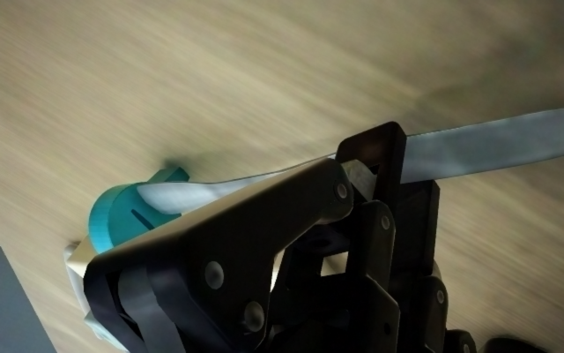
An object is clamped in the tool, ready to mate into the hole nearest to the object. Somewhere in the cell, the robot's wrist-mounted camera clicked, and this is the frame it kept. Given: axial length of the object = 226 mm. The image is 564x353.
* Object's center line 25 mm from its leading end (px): [173, 196]
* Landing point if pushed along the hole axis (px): [144, 200]

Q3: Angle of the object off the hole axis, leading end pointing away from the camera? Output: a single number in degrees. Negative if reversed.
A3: -1.3

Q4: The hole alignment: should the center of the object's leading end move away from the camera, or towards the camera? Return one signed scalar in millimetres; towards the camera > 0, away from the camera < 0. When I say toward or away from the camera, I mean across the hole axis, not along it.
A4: -1

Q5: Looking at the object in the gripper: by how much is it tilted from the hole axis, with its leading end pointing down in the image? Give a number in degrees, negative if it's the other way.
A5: +2.6
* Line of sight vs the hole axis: 30.4 deg
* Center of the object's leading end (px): [146, 200]
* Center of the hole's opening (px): [147, 224]
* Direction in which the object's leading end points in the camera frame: [-0.71, 0.12, 0.70]
